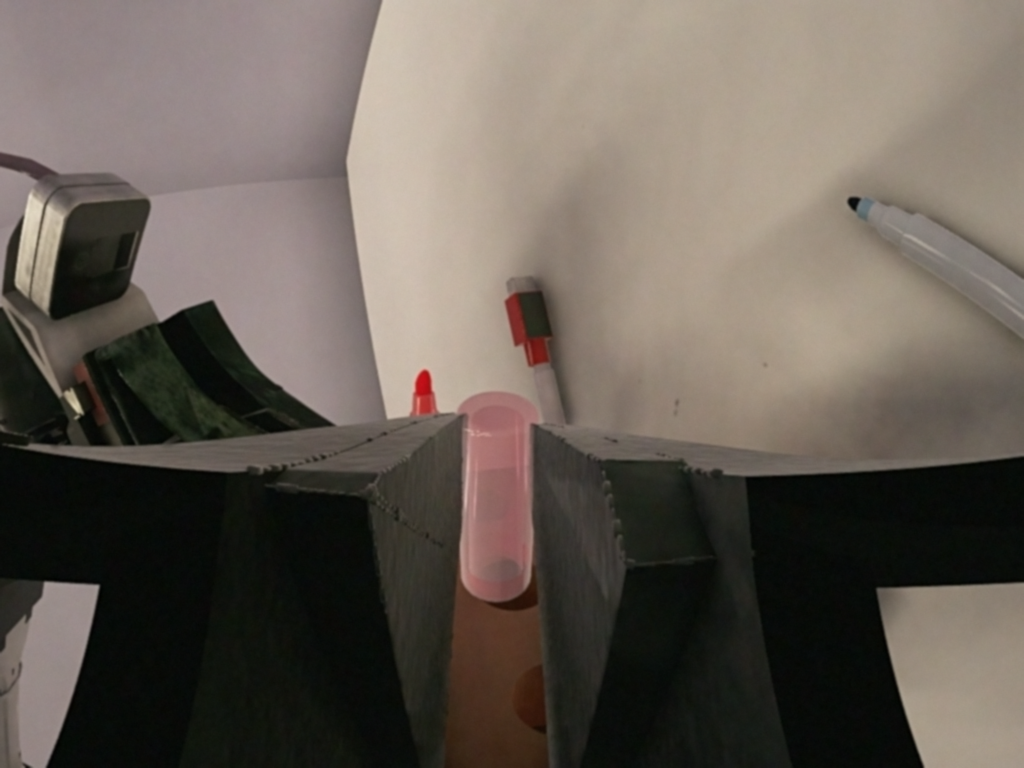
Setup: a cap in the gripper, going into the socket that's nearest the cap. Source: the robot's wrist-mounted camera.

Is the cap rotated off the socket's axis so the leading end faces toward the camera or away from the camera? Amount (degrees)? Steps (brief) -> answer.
If it were straight, the cap would be seen about 47° from end-on
It's seen about 39° from end-on
Its back end leans 47 - 39 = 8° toward the camera, so its leading end points away from the camera
Answer: Away, 8°
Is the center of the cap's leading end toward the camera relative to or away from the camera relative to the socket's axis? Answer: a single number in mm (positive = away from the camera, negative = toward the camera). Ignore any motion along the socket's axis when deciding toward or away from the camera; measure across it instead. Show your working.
Leading end at (495, 574), socket at (512, 583)
Gap along the axis ≈ 2.6 mm
Pushed straight in, it lands at (495, 584)
Its miss has a component of 0.7 px toward the camera
Scale that way ≈ 3.36 px/mm
Offset = 0.7 / 3.36 = 0.2 mm
Answer: -0.2
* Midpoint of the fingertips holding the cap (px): (497, 417)
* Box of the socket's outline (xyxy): [474, 559, 549, 610]
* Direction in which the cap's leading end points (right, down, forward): [-0.03, 0.88, 0.48]
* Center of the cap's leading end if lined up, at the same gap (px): (512, 574)
